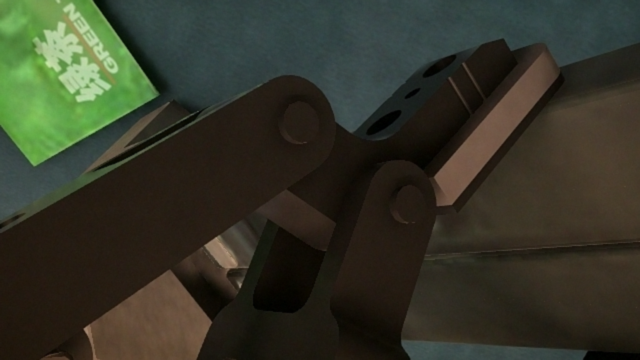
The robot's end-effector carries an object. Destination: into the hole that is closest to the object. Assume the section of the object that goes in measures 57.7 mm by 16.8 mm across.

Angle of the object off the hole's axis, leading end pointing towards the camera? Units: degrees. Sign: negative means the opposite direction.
-2
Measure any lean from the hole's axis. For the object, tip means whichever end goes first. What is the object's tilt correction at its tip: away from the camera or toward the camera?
The tip needs 2° toward the camera.
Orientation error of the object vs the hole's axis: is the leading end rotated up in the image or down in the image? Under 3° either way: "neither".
neither
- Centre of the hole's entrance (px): (192, 261)
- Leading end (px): (234, 258)
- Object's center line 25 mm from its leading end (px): (275, 254)
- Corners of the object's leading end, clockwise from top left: (167, 207), (198, 179), (294, 303), (268, 334)
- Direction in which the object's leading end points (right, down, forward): [-0.60, 0.13, 0.79]
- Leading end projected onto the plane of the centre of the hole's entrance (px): (193, 262)
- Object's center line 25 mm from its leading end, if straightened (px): (277, 253)
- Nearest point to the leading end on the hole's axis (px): (233, 256)
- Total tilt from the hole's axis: 2°
